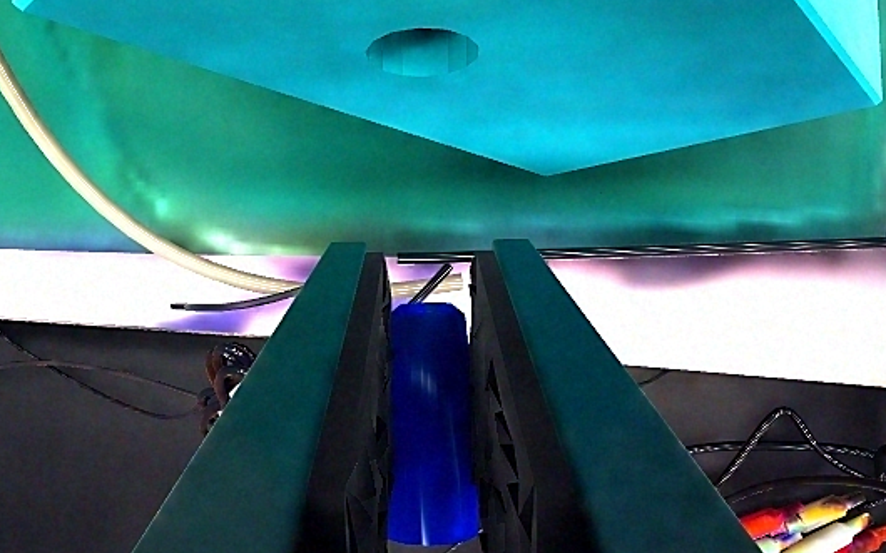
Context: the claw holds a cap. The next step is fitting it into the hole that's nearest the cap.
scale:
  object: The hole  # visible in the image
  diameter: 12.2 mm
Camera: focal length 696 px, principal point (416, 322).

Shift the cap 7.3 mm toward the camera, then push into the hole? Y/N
Yes. It's already straight, so go ahead.

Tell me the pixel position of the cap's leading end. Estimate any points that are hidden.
(426, 303)

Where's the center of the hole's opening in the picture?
(422, 54)

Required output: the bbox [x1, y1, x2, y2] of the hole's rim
[366, 28, 478, 76]

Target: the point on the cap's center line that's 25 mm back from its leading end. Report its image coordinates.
(430, 520)

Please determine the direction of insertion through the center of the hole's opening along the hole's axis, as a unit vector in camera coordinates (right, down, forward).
[-0.02, -1.00, 0.04]

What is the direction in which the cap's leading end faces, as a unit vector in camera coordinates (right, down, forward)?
[-0.02, -1.00, 0.02]

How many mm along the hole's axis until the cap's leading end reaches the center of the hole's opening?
26.2 mm

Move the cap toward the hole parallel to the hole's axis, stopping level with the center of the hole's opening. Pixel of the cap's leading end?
(421, 80)
